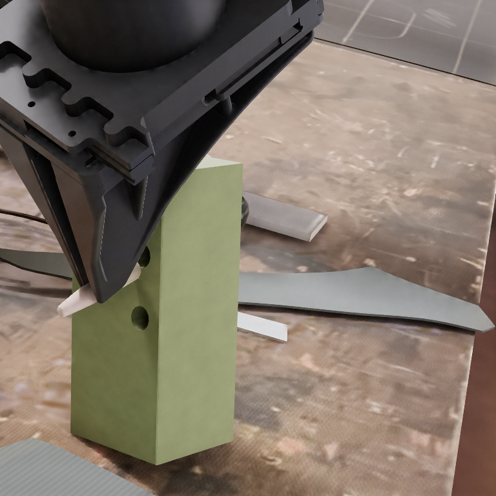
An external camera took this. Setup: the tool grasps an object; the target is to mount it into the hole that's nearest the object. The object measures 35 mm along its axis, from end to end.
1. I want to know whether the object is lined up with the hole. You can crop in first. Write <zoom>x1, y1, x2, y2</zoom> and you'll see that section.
<zoom>80, 190, 190, 300</zoom>
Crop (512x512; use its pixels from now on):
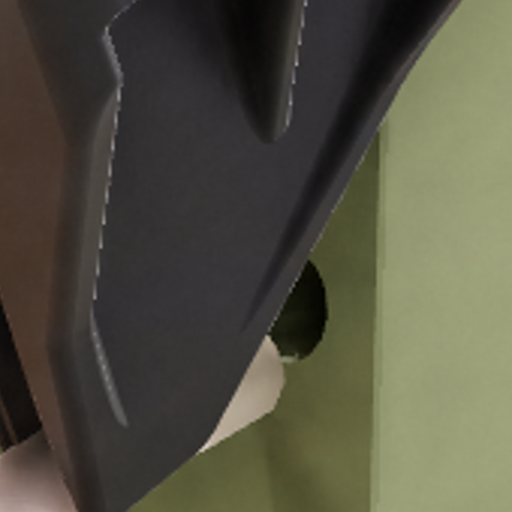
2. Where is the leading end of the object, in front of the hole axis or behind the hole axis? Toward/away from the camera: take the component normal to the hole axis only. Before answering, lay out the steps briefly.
Leading end at (262, 354), hole at (285, 304)
Gap along the axis ≈ 1.4 mm
Pushed straight in, it lands at (275, 352)
Its miss has a component of 18.4 px away from the viewer
Scale that way ≈ 8.62 px/mm
Offset = 18.4 / 8.62 = 2.1 mm
So: behind
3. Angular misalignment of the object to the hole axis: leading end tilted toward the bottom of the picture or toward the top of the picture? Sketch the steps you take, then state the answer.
Leading end at (262, 354)
20 mm back along its center line: (59, 472)
If it were straight, that would be at (70, 390)
The difference has a component of 78.9 px toward the bottom of the picture
At about 13.01 px/mm, that's 78.9 / 13.01 = 6.1 mm
Its rear end leans asin(6.1 / 20) = 18° that way, so its leading end points toward the top of the picture
So: up
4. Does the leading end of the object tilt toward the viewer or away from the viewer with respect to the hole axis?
toward
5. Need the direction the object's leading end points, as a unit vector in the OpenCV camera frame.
[0.74, -0.45, 0.50]
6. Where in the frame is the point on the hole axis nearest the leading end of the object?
(272, 307)
